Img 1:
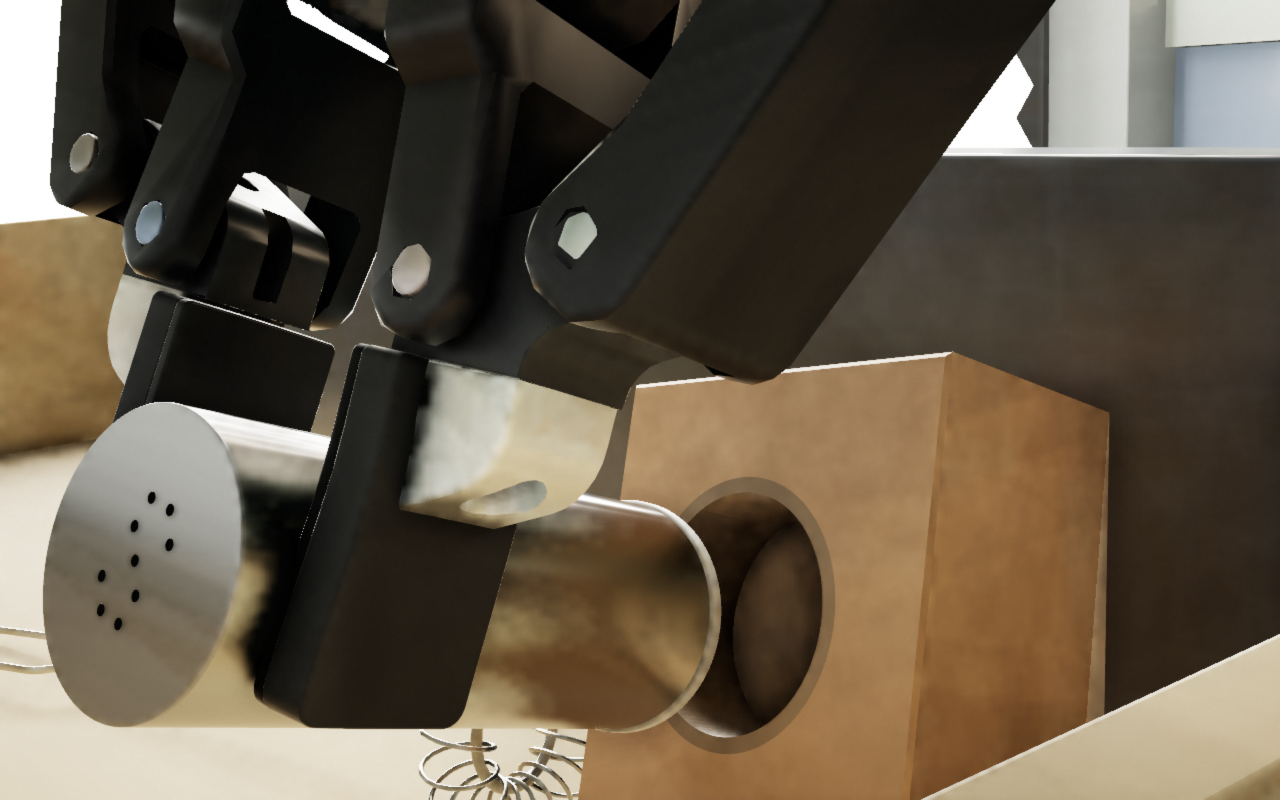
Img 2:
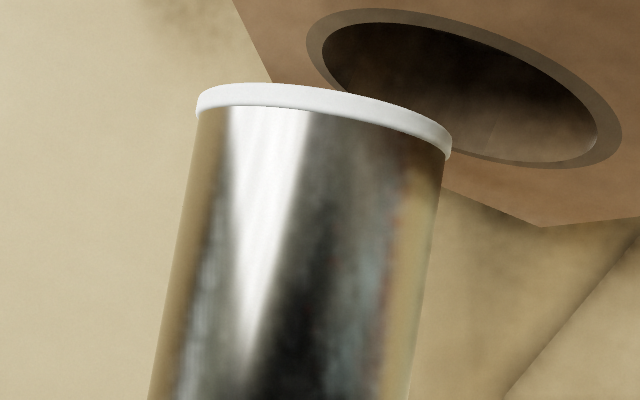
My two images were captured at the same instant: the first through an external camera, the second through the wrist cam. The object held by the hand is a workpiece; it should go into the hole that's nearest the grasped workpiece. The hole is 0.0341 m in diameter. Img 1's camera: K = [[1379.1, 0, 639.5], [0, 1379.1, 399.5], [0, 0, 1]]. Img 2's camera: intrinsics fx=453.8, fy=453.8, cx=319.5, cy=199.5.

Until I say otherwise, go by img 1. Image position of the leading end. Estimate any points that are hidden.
(625, 615)
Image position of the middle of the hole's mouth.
(731, 612)
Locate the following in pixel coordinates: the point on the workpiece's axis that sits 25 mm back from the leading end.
(509, 601)
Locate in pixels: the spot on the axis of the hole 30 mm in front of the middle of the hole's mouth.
(559, 581)
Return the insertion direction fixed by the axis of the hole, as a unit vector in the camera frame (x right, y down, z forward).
[0.76, 0.22, 0.61]
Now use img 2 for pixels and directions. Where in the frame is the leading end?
(324, 125)
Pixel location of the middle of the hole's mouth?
(446, 104)
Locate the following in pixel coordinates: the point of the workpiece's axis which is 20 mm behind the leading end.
(299, 275)
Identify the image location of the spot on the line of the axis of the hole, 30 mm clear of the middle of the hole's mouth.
(351, 326)
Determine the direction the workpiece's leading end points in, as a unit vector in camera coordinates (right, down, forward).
[0.16, -0.98, 0.06]
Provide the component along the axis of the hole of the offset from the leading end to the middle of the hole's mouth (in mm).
8
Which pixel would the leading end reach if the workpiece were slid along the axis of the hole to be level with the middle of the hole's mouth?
(348, 72)
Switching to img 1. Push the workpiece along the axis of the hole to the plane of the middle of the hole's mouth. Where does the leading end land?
(666, 622)
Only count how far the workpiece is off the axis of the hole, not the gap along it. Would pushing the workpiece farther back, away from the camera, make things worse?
Yes
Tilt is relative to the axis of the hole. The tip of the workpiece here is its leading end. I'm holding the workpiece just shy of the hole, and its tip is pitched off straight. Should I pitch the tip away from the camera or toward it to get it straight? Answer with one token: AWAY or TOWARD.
TOWARD
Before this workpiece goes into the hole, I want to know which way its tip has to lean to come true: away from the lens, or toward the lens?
Toward the lens
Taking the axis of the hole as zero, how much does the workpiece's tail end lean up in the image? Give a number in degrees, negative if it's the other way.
-1
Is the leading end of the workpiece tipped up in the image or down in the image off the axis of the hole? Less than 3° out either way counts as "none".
none
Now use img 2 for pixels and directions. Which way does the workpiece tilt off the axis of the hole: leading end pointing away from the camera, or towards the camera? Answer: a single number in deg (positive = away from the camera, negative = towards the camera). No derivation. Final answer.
-1
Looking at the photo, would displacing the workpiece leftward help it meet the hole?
No
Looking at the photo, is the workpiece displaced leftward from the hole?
Yes
